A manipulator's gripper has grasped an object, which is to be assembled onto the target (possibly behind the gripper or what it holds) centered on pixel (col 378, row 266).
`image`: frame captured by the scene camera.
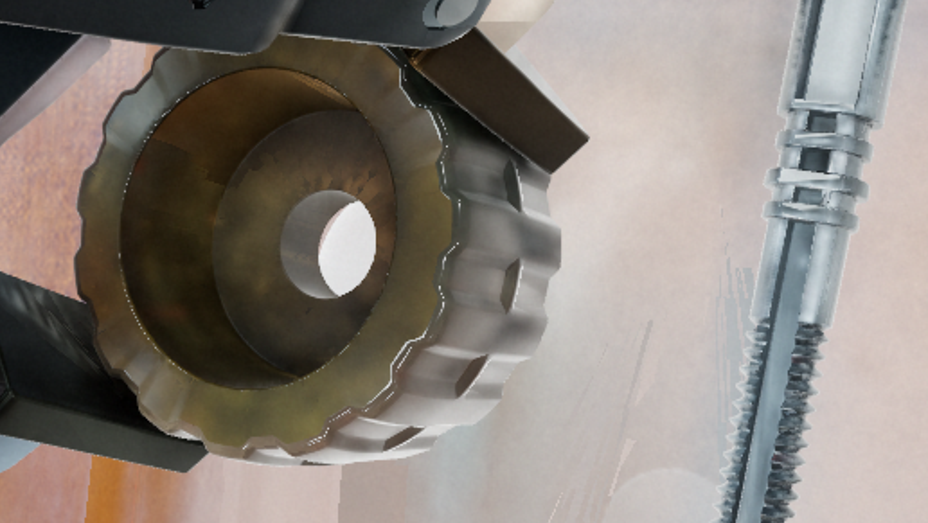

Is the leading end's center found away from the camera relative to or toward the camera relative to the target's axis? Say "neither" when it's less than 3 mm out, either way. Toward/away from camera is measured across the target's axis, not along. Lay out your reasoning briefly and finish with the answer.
Leading end at (366, 252), target at (378, 266)
Gap along the axis ≈ 9.1 mm
Pushed straight on, it lands at (392, 262)
Its miss has a component of 11.8 px toward the camera
Scale that way ≈ 5.75 px/mm
Offset = 11.8 / 5.75 = 2.1 mm
So: neither

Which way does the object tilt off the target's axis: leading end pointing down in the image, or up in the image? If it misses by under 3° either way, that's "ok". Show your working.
Leading end at (366, 252)
30 mm back along its center line: (257, 228)
If it were straight, that would be at (260, 213)
The difference has a component of 15.3 px down in the image
At about 7.95 px/mm, that's 15.3 / 7.95 = 1.9 mm
Its rear end leans asin(1.9 / 30) = 4° that way, so its leading end points up in the image
So: Up

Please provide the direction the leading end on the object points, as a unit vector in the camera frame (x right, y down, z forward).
[0.41, 0.06, 0.91]

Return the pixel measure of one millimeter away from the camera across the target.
5.7

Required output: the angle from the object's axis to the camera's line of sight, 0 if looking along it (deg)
28

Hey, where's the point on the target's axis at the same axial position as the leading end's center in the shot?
(351, 257)
